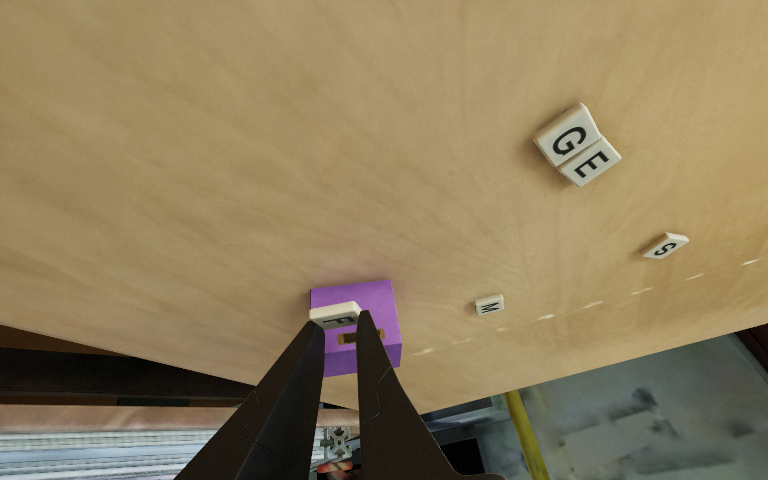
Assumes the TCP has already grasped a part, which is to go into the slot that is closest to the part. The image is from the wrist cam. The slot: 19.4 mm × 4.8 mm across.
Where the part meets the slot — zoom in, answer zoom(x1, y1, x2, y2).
zoom(300, 270, 410, 380)
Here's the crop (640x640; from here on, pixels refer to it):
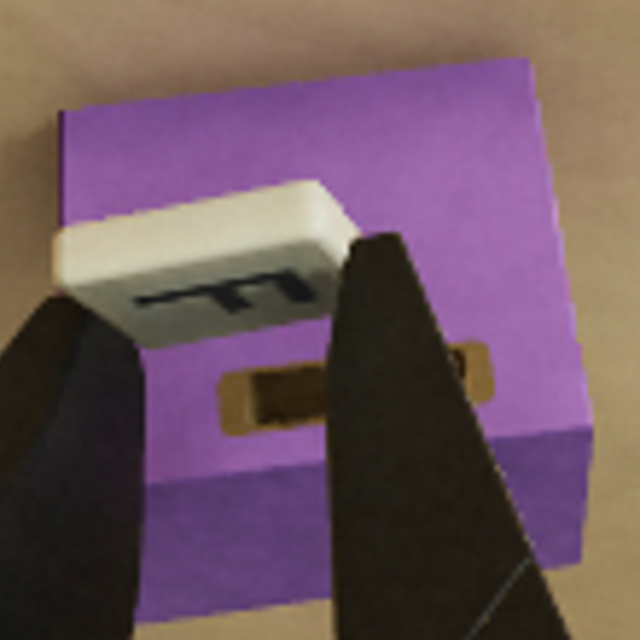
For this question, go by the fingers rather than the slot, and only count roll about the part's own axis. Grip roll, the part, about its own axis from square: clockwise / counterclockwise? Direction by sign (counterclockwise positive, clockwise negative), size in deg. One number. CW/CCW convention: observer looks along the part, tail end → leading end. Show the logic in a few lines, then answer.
Across its leading end, its midline runs from (141, 327) to (386, 281)
Square in the fingers, that would run from (141, 326) to (386, 282)
So it's rolled about 1° counterclockwise
Answer: +1
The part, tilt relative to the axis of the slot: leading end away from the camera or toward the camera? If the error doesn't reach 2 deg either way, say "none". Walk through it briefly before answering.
Leading end at (263, 304)
10 mm back along its center line: (223, 267)
If it were straight, that would be at (249, 241)
The difference has a component of 17.5 px toward the camera
At about 13.08 px/mm, that's 17.5 / 13.08 = 1.3 mm
Its tail end leans asin(1.3 / 10) = 7° that way, so its leading end points away from the camera
Answer: away
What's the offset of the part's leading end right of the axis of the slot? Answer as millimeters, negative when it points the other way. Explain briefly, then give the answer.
Leading end at (263, 304), slot at (356, 387)
Gap along the axis ≈ 26.9 mm
Pushed straight in, it lands at (293, 444)
Its miss has a component of 71.2 px left
Scale that way ≈ 11.87 px/mm
Offset = 71.2 / 11.87 = 6.0 mm
Answer: -6.0
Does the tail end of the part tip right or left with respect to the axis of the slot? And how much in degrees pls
left, 12 deg
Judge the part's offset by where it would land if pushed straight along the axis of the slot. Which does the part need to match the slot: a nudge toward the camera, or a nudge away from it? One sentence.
It needs a nudge away from the camera.
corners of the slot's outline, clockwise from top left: (241, 375), (464, 346), (471, 399), (244, 429)
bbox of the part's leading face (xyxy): [140, 253, 389, 355]
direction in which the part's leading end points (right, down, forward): [0.18, 0.47, 0.86]
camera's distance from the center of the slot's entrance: 17.3 cm
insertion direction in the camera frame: [0.00, 0.63, 0.78]
